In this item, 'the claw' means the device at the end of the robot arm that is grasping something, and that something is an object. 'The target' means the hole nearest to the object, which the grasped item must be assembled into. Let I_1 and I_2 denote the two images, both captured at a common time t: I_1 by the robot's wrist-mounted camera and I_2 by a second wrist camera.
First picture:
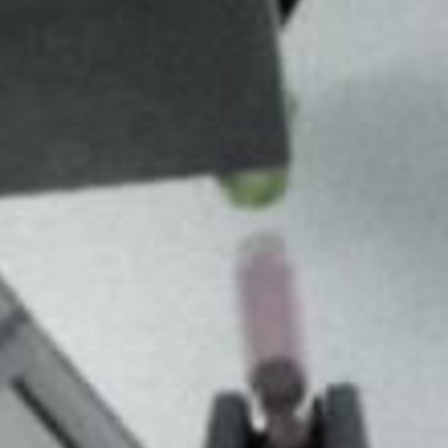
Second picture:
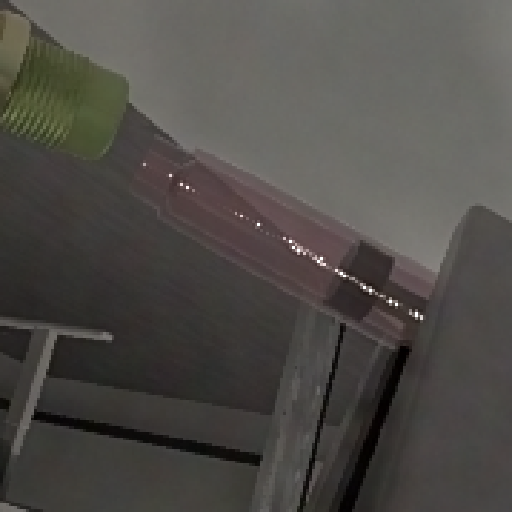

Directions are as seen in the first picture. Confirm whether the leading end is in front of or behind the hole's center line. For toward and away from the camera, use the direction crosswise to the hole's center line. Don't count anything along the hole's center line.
in front
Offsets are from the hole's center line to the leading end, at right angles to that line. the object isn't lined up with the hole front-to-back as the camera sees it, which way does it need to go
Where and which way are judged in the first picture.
back, away from the camera
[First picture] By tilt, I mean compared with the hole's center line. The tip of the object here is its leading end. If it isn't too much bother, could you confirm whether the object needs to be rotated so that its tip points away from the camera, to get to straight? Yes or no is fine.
No
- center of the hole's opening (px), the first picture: [253, 181]
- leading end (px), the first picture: [261, 246]
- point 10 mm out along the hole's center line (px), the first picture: [260, 232]
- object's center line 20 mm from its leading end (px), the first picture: [277, 377]
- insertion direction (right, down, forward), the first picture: [-0.11, -0.69, -0.72]
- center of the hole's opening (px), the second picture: [110, 119]
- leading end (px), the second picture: [142, 163]
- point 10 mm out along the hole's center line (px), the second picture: [207, 157]
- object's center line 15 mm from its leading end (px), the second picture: [293, 245]
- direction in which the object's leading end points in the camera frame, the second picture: [-0.88, -0.48, 0.02]
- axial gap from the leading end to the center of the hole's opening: 2.5 mm
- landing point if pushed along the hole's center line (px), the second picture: [116, 153]
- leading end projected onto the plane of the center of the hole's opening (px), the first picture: [259, 233]
